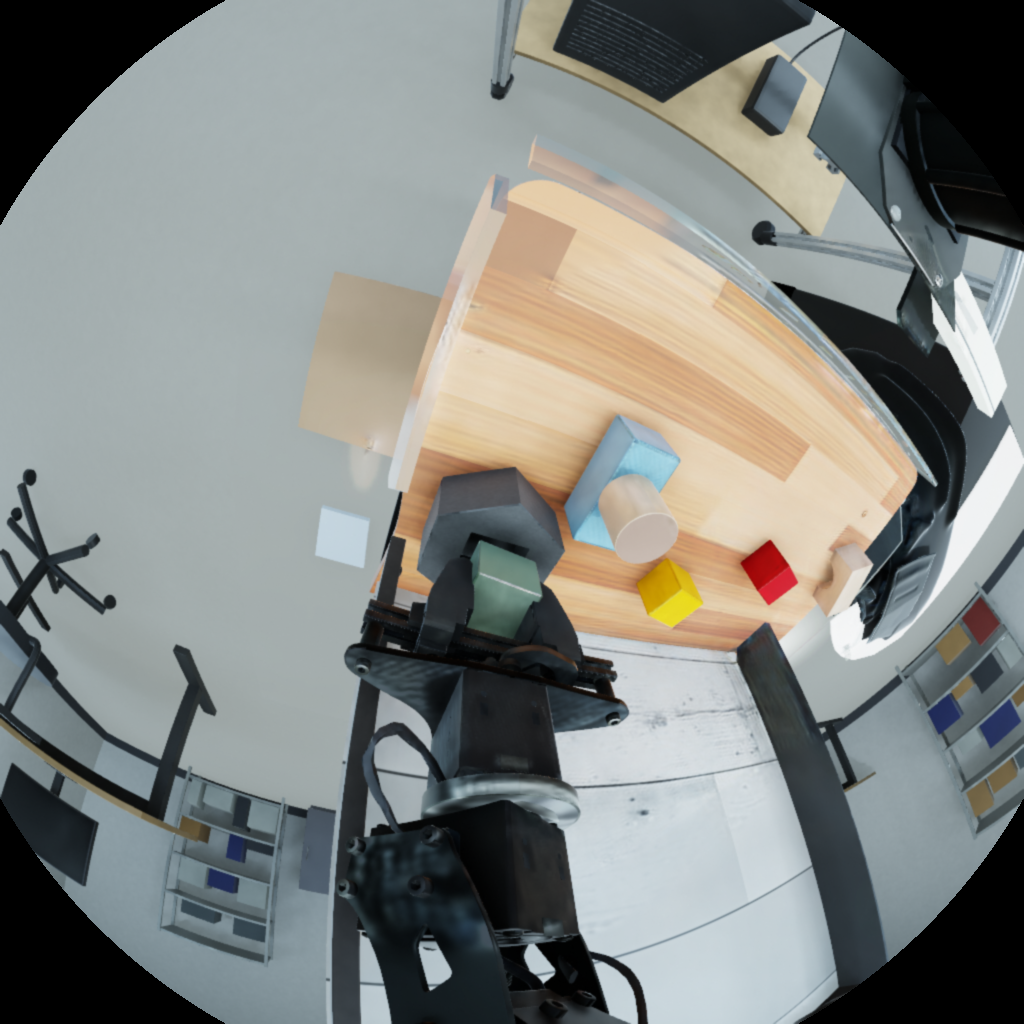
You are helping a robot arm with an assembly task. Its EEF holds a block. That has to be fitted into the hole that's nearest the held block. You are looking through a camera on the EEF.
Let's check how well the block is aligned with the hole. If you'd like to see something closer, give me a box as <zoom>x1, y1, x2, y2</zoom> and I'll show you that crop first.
<zoom>420, 490, 590, 660</zoom>
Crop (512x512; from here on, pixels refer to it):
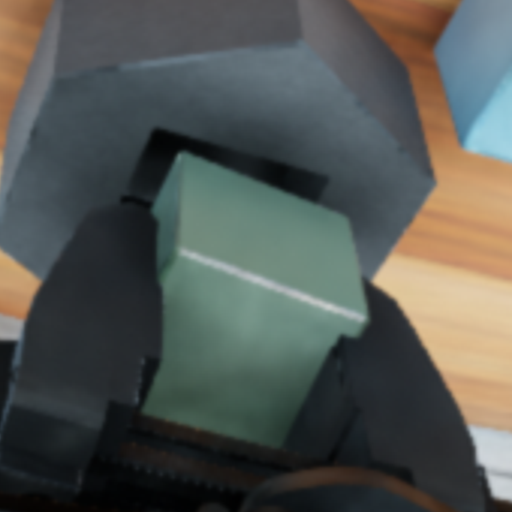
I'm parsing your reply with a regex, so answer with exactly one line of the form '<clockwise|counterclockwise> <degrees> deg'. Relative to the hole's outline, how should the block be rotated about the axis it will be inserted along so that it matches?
counterclockwise 3 deg
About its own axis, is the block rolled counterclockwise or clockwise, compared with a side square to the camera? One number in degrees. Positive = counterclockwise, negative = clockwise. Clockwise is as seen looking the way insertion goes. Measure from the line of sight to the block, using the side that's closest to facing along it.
-26
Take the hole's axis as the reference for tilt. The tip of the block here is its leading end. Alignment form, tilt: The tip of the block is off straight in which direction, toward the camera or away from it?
The tip is off straight by 13° away from the camera.
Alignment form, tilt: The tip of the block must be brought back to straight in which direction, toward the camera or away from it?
The tip must be brought back 13° toward the camera.
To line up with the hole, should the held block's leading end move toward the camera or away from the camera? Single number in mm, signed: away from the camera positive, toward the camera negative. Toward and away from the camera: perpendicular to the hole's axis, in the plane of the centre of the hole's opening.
0.3
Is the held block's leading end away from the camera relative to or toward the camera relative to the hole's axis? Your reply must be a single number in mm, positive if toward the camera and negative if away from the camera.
0.3
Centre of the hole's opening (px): (210, 217)
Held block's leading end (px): (226, 255)
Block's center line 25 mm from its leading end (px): (229, 349)
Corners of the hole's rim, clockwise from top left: (154, 126), (331, 177), (259, 296), (94, 255)
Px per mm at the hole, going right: 6.1
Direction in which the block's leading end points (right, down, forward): [-0.05, -0.40, 0.91]
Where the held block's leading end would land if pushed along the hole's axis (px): (224, 215)
